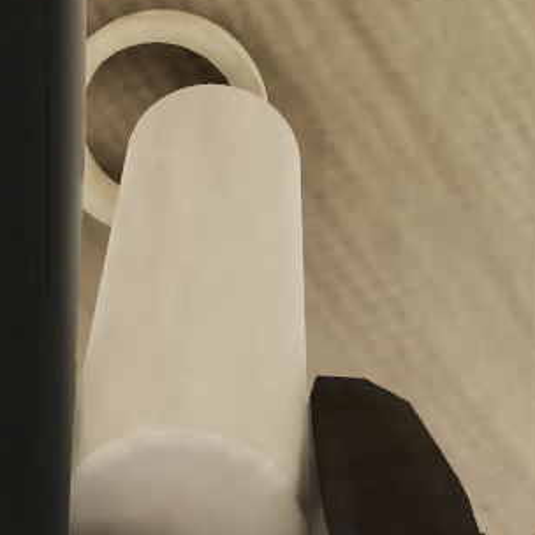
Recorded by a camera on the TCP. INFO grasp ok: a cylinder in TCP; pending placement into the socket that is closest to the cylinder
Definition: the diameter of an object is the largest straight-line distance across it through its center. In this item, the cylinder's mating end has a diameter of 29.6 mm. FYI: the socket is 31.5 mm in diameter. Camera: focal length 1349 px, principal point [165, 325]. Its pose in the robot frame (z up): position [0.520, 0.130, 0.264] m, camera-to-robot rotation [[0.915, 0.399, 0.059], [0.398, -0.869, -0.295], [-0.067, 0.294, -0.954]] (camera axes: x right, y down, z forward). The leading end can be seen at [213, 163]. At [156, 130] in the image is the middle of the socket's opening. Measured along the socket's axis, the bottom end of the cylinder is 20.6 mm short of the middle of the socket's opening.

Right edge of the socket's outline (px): [245, 131]
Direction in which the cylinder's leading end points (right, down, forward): [0.09, -0.57, 0.82]
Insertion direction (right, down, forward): [0.07, -0.29, 0.95]
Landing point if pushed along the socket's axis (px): [216, 143]

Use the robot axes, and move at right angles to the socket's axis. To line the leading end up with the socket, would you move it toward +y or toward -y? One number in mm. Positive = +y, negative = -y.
-2.3

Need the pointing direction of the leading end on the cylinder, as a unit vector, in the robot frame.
[-0.10, 0.28, -0.95]

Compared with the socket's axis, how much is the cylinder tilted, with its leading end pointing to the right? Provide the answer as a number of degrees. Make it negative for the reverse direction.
1

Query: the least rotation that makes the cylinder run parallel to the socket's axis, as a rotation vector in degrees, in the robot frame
[-17, -6, 0]

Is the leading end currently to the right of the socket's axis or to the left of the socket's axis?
Right

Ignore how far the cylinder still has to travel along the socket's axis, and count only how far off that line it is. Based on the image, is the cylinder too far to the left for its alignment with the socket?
No

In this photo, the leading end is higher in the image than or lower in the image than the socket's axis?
Lower

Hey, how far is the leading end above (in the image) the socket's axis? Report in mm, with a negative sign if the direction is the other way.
-2.3

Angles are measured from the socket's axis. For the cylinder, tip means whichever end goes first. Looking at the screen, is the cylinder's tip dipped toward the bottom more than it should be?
No

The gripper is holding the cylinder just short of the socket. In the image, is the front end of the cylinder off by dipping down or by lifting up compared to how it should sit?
up

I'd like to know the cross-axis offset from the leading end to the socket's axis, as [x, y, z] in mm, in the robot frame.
[-11.1, -2.3, 0.0]
